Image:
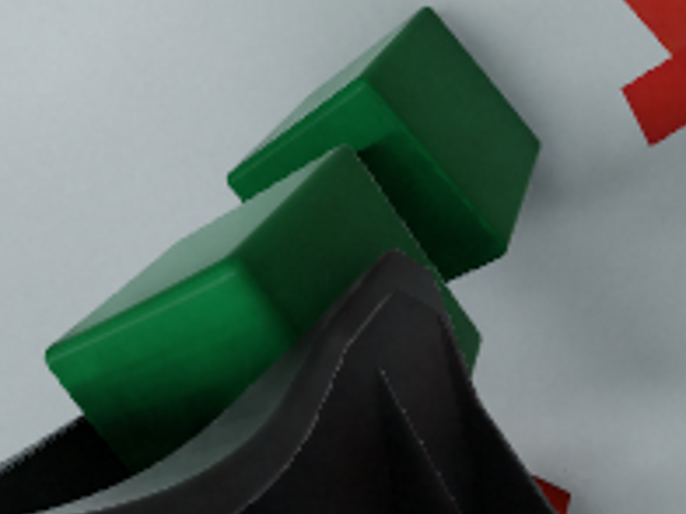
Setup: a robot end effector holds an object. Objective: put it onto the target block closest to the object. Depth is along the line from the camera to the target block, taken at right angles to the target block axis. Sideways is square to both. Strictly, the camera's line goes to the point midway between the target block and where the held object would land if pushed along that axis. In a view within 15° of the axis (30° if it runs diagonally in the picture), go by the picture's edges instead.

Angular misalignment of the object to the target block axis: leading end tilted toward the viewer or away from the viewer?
away
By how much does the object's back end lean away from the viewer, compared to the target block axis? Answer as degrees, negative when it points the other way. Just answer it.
-12
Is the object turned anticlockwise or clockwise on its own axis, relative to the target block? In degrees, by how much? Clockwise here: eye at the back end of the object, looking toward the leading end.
clockwise, 4°
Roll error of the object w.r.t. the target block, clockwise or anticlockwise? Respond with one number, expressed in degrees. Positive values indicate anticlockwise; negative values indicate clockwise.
-4
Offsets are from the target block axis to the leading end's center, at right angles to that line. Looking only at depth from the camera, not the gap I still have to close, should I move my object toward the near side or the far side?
Toward the near side.
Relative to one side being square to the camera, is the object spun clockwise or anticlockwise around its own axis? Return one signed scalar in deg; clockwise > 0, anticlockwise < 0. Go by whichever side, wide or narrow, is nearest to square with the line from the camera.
+24
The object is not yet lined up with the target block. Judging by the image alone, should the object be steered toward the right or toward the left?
Toward the left
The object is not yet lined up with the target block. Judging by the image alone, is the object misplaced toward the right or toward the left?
Toward the right
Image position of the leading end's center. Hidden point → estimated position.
(324, 290)
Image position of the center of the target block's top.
(354, 220)
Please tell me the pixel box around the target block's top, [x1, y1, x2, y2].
[220, 80, 507, 328]
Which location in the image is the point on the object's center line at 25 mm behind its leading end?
(276, 356)
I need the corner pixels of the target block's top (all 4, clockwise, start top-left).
(220, 182), (358, 80), (507, 257), (351, 328)
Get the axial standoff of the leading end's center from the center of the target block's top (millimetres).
17 mm
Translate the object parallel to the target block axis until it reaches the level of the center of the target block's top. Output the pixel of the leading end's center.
(356, 242)
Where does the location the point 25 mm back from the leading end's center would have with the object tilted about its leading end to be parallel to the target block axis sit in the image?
(267, 371)
